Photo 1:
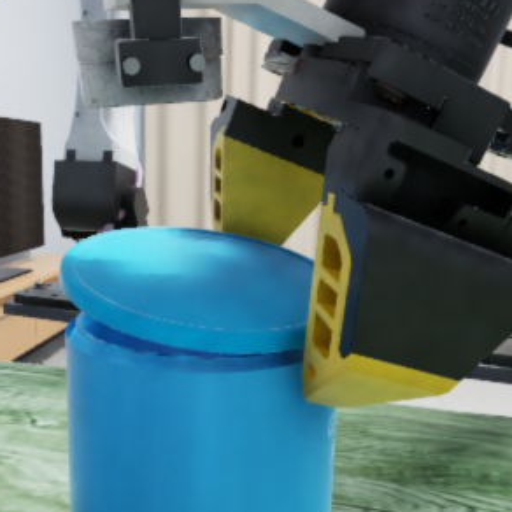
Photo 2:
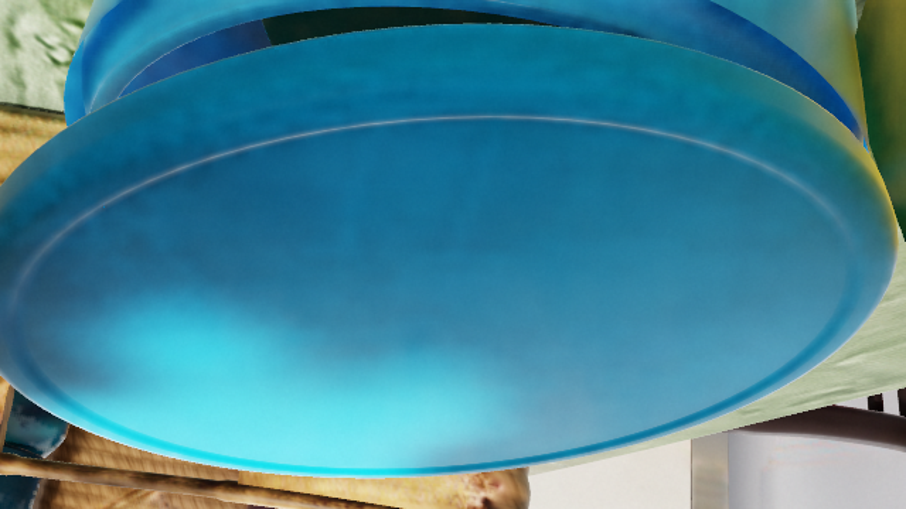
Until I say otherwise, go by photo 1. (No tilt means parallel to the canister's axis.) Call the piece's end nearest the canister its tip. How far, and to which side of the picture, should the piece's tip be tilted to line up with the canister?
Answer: 6.5° to the right
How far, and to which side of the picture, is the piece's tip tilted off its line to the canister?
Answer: 6.5° to the left
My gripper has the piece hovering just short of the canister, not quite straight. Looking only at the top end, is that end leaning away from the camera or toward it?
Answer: Toward the camera.
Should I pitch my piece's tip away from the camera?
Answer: No.
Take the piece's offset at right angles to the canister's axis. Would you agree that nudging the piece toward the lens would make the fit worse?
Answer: No
